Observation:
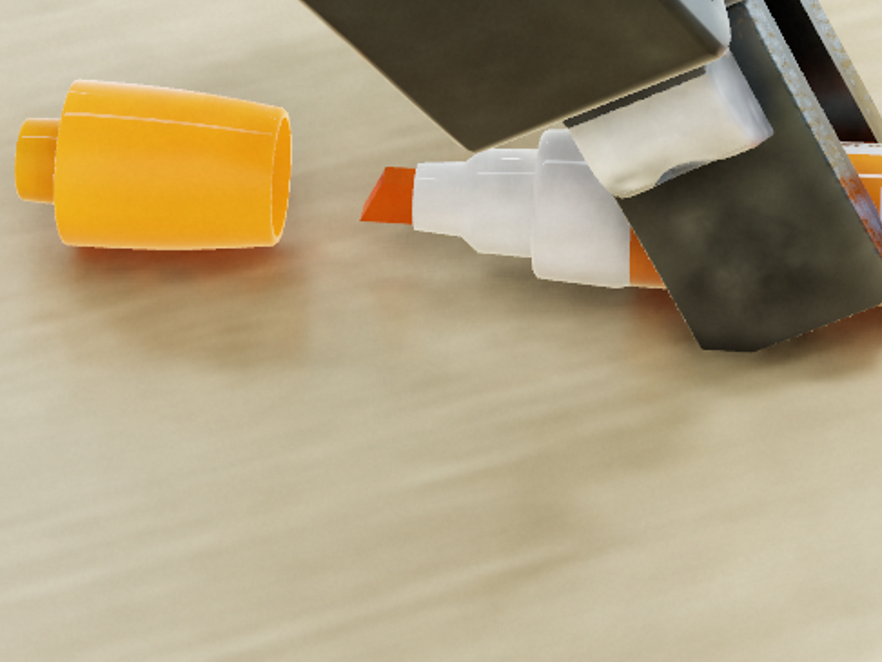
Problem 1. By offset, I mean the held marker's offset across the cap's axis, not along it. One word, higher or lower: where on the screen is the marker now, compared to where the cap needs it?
lower
